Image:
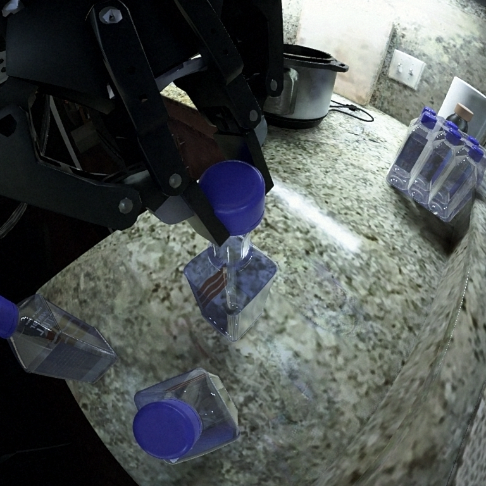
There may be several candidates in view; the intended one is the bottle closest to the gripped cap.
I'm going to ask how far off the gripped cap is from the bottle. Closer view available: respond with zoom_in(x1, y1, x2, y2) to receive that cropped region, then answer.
zoom_in(130, 130, 290, 290)
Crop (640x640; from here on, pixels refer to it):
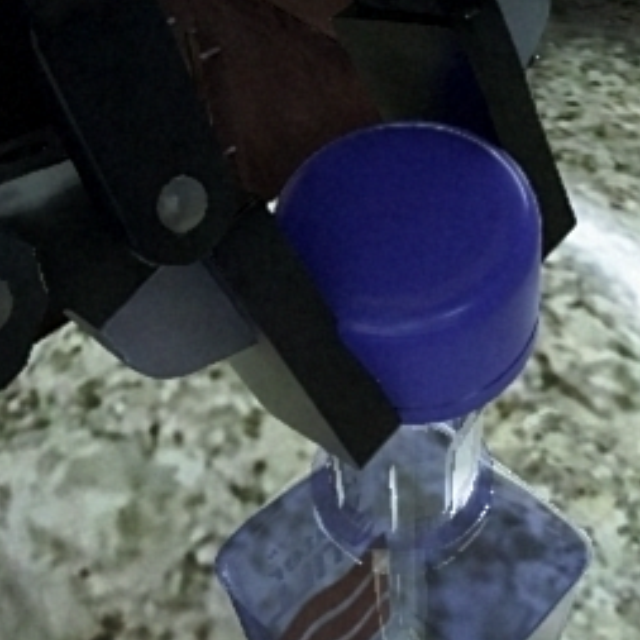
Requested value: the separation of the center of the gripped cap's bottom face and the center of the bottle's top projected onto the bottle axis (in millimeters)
26 mm
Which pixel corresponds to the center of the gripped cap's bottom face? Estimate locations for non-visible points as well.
(418,314)
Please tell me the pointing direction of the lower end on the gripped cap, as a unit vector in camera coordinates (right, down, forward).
[0.06, 0.38, 0.92]
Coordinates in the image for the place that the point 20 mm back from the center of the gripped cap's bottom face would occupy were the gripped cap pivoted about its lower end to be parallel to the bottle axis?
(419,198)
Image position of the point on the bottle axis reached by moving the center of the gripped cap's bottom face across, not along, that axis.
(398,282)
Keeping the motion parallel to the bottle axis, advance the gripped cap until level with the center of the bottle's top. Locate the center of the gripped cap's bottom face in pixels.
(417,428)
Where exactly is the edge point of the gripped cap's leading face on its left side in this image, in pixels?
(299,321)
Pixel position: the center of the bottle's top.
(400,399)
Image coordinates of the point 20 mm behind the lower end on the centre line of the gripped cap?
(402,224)
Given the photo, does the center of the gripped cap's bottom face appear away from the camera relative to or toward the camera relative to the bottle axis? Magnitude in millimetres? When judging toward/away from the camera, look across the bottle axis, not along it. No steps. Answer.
Toward, 6 mm
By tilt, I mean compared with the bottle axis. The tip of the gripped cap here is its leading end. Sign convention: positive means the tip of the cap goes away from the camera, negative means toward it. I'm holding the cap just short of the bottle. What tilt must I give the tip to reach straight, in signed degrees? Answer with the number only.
-11
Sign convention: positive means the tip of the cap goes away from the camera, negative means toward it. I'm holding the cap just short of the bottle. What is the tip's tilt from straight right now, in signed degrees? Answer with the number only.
11
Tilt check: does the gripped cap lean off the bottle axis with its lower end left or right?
Right
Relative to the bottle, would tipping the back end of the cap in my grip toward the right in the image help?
Yes
